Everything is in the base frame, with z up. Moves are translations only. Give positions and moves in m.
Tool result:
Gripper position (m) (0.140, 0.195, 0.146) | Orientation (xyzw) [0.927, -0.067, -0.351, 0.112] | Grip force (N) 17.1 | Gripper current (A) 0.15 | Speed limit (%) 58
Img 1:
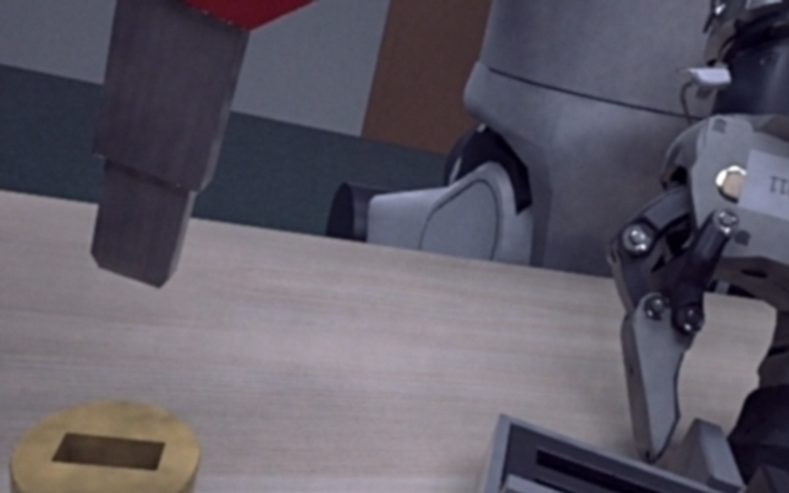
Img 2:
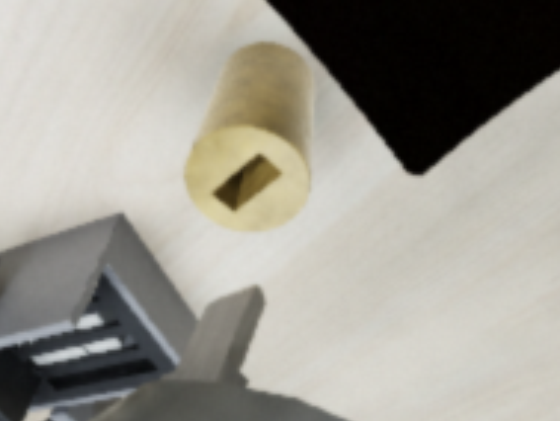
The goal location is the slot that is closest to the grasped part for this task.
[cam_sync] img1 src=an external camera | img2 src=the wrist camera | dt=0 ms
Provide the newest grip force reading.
17.1 N
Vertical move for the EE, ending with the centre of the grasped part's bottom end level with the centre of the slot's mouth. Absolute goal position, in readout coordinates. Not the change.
(0.140, 0.195, 0.114)
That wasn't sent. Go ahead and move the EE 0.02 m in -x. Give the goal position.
(0.120, 0.195, 0.146)
